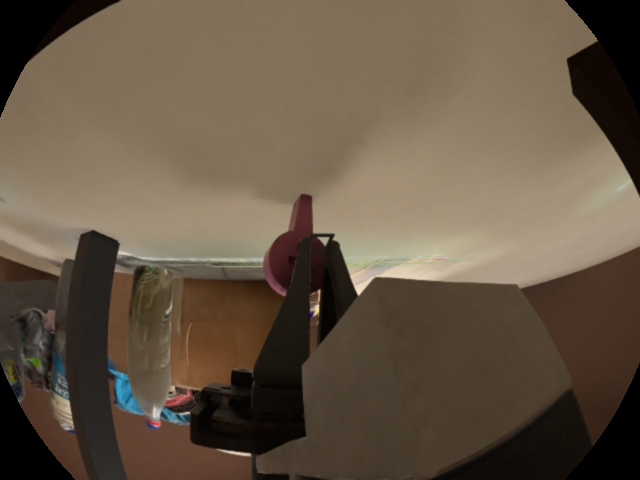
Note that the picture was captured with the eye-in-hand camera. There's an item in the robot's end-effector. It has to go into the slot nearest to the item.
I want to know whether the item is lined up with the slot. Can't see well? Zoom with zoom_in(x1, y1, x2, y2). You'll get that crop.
zoom_in(260, 210, 360, 310)
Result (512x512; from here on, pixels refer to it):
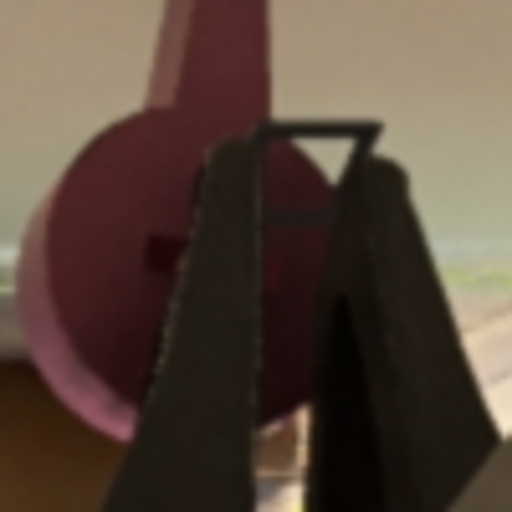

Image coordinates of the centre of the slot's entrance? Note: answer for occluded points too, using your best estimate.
(213, 262)

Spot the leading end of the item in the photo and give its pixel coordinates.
(281, 221)

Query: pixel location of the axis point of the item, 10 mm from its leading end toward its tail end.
(300, 172)

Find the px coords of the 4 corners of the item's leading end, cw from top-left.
(221, 218), (337, 216), (339, 223), (222, 226)

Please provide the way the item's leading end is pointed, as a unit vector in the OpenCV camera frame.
[-0.23, 0.57, 0.79]

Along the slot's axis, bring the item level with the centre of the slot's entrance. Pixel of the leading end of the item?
(244, 245)

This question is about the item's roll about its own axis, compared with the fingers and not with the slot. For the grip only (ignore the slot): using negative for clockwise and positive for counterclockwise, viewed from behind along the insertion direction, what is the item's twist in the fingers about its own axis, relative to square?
10°

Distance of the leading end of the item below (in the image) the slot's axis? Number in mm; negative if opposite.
-2.7

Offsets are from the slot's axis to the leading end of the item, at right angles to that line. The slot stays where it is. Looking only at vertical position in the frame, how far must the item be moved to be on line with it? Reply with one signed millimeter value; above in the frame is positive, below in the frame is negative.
-2.7 mm

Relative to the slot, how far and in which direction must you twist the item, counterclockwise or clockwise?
Twist it 8° clockwise.

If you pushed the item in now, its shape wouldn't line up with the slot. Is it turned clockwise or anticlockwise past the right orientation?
It's turned anticlockwise past it.

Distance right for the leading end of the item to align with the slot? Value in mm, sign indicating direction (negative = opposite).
-4.1

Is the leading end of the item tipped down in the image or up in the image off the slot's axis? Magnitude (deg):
15° down

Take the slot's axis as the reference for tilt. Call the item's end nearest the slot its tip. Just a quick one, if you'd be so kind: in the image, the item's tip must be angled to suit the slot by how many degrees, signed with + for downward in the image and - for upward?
-15°
